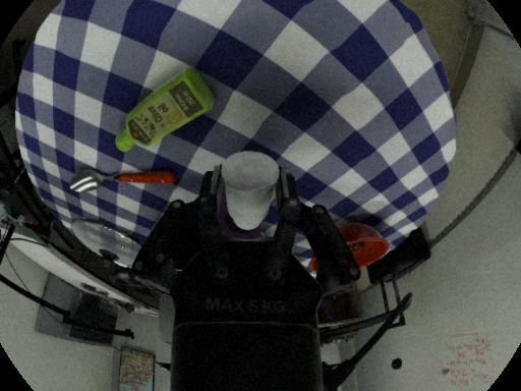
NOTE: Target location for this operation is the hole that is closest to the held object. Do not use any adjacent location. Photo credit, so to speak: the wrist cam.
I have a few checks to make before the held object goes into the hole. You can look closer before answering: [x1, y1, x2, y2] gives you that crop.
[180, 130, 340, 290]
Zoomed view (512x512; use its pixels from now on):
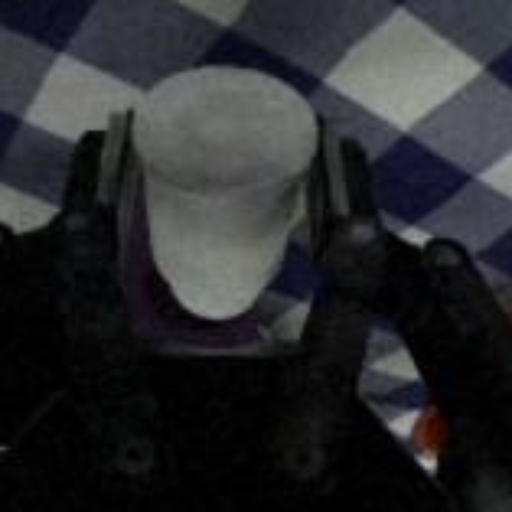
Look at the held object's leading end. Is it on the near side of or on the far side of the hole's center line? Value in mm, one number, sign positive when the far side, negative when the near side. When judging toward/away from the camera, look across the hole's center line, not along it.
-20.3
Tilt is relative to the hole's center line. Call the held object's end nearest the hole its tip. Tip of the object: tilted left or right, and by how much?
Right by 9°
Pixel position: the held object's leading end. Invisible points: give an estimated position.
(216, 283)
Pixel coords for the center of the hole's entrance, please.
(191, 287)
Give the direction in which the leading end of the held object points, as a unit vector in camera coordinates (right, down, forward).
[-0.08, 0.65, 0.76]
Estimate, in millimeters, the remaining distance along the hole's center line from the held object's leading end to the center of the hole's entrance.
36.5 mm
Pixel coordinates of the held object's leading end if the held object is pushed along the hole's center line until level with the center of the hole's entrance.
(197, 336)
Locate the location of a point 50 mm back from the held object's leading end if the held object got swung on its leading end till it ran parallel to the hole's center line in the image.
(252, 182)
